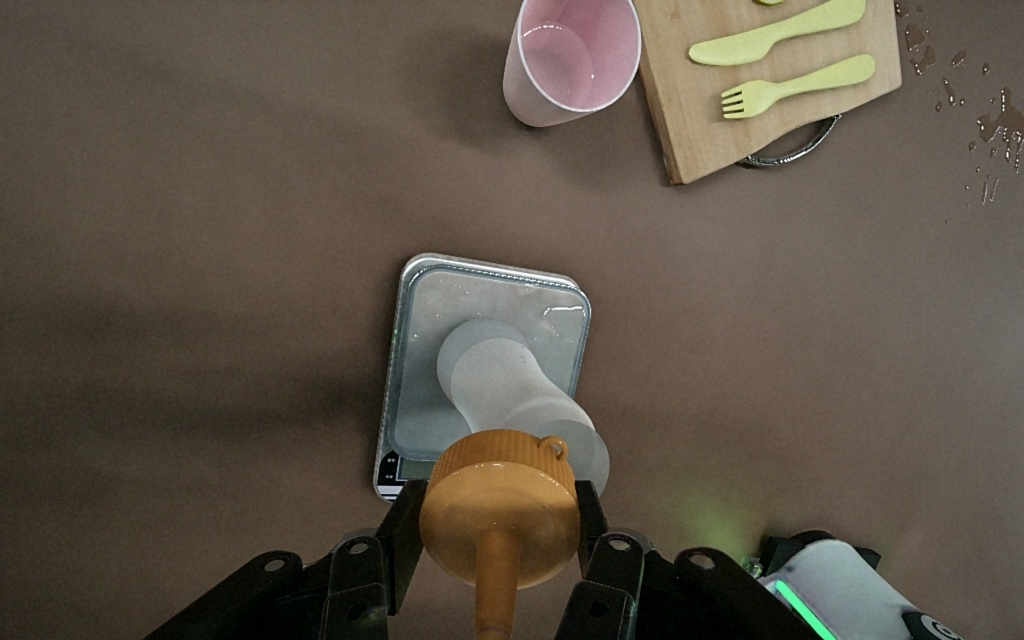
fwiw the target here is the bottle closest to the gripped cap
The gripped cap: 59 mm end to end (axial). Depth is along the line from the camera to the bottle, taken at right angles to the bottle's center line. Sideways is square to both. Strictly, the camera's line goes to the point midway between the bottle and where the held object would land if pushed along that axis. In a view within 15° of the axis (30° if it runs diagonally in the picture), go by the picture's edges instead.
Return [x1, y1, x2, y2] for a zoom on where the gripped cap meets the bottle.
[270, 310, 600, 640]
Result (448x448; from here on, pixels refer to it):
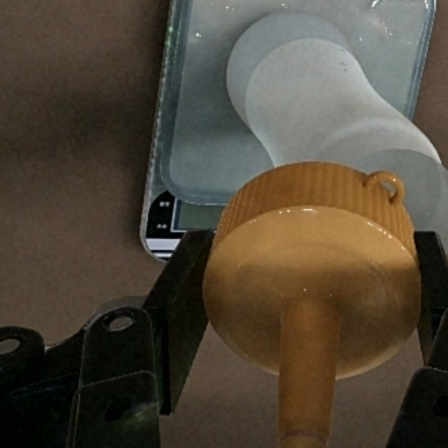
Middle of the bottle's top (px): (371, 201)
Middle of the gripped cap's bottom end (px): (315, 246)
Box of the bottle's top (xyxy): [292, 126, 444, 272]
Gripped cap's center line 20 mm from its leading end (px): (311, 307)
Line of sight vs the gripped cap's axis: 41.1°
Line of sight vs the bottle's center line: 35.2°
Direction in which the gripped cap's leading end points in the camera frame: [0.02, -0.32, 0.95]
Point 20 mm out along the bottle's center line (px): (394, 238)
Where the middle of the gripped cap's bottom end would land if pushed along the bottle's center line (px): (300, 206)
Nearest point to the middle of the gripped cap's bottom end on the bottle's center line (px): (395, 239)

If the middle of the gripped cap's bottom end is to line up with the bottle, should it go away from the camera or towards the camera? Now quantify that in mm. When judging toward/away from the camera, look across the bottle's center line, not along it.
11 mm away

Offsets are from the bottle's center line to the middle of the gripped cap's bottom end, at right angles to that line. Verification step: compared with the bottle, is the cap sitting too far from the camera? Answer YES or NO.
NO

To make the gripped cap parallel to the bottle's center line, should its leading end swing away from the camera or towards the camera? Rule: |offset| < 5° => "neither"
neither

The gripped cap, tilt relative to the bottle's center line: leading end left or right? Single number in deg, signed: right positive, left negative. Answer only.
16.9

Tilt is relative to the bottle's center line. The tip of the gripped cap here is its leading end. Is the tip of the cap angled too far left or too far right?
Too far right
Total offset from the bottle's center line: 23 mm
